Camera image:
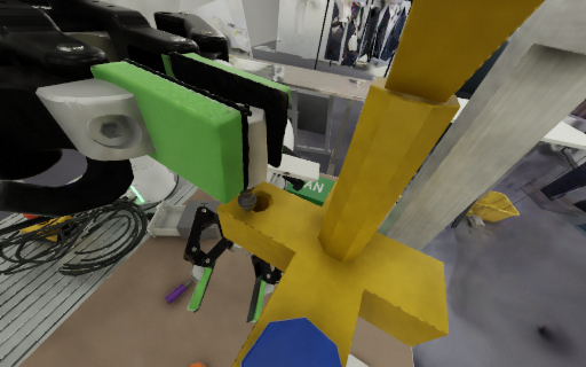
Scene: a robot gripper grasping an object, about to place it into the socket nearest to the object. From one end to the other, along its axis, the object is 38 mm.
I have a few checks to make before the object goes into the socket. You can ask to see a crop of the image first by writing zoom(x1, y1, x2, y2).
zoom(170, 160, 290, 280)
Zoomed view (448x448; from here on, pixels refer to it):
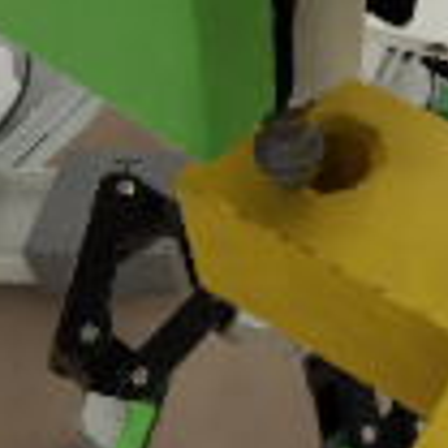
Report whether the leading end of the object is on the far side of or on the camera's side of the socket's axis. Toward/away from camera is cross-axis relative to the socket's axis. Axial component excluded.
Camera's side
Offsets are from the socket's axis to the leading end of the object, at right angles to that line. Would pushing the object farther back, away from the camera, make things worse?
No
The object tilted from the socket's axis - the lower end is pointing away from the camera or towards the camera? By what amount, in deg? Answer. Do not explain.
Towards, 3.1°
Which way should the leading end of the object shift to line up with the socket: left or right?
Right
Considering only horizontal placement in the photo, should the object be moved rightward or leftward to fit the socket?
It should be moved rightward.
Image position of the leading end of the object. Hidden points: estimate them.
(293, 180)
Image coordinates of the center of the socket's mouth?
(331, 152)
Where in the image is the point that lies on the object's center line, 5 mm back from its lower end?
(288, 146)
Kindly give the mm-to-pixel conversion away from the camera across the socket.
6.7
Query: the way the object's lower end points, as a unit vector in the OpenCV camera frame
[-0.05, 0.76, 0.65]
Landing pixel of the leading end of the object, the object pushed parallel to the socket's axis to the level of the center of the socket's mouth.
(294, 188)
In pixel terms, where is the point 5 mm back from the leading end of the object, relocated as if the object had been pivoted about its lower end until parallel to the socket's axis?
(290, 148)
